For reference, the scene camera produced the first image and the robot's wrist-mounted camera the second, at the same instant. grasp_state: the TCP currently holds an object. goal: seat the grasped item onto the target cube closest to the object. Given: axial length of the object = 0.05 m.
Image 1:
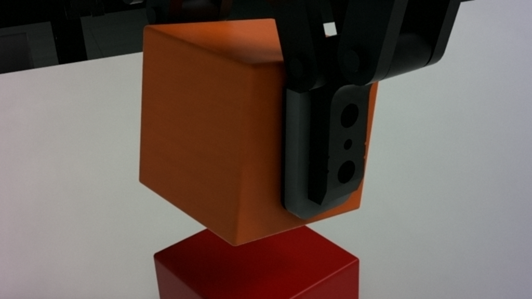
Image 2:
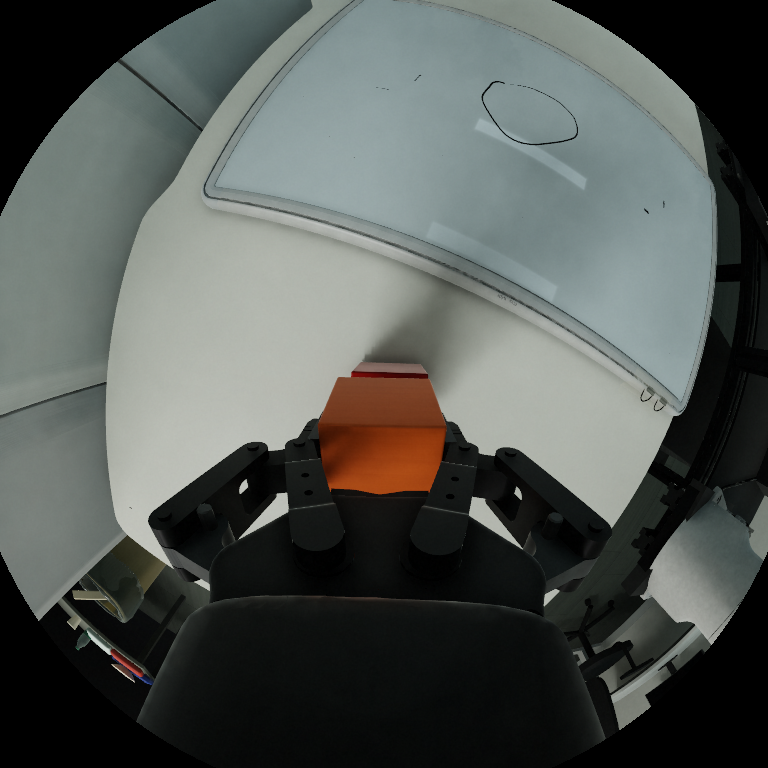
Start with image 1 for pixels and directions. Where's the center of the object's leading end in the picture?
(248, 196)
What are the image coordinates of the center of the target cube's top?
(254, 255)
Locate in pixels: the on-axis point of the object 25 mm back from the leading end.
(255, 120)
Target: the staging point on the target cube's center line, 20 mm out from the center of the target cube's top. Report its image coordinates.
(251, 205)
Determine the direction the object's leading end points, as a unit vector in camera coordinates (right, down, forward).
[-0.09, 0.94, 0.34]
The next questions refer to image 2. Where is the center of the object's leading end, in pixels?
(383, 417)
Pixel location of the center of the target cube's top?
(388, 410)
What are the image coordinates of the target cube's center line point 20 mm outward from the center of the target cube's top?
(387, 419)
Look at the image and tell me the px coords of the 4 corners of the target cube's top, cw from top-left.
(350, 371), (428, 374), (423, 445), (350, 443)
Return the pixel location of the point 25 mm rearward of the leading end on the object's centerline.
(382, 442)
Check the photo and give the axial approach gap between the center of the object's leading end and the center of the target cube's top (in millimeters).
26 mm
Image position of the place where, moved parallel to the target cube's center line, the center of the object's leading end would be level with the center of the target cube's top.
(384, 405)
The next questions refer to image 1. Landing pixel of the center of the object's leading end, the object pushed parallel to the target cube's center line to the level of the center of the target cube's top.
(252, 262)
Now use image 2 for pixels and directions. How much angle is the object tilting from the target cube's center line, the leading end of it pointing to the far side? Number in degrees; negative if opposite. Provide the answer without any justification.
-11.3
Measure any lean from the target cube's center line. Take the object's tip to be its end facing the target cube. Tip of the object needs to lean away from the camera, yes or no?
Yes
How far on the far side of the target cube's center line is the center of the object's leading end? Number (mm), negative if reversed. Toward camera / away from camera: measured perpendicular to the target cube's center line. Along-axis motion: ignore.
-3
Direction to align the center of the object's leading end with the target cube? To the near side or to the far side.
far side
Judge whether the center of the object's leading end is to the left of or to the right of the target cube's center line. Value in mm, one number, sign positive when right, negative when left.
-3
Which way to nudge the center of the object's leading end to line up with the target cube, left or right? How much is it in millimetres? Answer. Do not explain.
right, 3 mm
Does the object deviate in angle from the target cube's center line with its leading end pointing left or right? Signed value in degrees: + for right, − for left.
-2.1
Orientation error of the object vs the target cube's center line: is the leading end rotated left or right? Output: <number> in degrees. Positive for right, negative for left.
-2.1
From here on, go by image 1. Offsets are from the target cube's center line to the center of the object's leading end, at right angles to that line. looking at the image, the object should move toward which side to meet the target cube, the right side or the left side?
the right side
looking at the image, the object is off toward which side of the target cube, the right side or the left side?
the left side
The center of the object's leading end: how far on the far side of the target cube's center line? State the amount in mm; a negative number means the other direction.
-4
